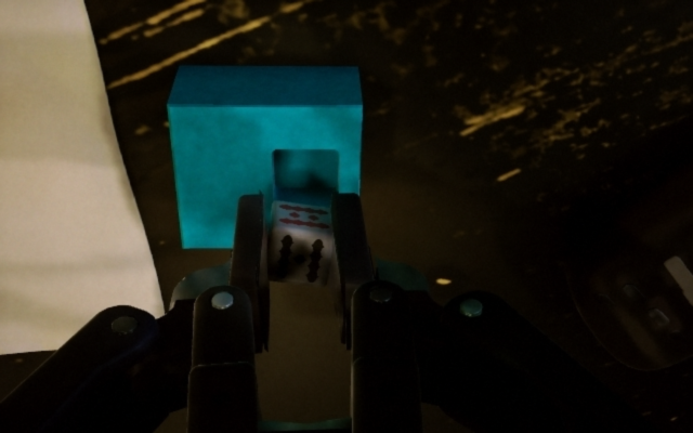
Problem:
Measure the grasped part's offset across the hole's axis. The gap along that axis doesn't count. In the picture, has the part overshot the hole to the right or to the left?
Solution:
It has overshot to the left.

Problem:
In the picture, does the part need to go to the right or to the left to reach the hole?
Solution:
It needs to go to the right.

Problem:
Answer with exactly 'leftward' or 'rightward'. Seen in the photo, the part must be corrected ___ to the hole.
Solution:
rightward

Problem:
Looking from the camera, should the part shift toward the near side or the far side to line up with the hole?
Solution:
Near side

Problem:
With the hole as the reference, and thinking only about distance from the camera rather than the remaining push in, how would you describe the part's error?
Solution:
Further from the camera than the target

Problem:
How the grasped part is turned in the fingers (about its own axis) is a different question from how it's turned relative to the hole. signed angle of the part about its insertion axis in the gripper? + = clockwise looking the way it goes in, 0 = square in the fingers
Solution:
+11°

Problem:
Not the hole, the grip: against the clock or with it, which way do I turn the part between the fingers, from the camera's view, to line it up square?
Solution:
against

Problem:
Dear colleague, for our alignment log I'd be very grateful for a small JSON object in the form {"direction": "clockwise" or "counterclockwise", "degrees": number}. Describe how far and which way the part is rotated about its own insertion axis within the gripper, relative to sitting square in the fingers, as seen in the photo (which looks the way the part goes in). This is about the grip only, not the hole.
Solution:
{"direction": "clockwise", "degrees": 11}

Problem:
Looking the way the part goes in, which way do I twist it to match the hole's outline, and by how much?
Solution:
Counterclockwise, 10°

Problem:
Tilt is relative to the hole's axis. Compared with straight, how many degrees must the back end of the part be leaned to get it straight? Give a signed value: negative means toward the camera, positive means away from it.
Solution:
+6°

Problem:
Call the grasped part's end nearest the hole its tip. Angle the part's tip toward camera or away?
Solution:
toward
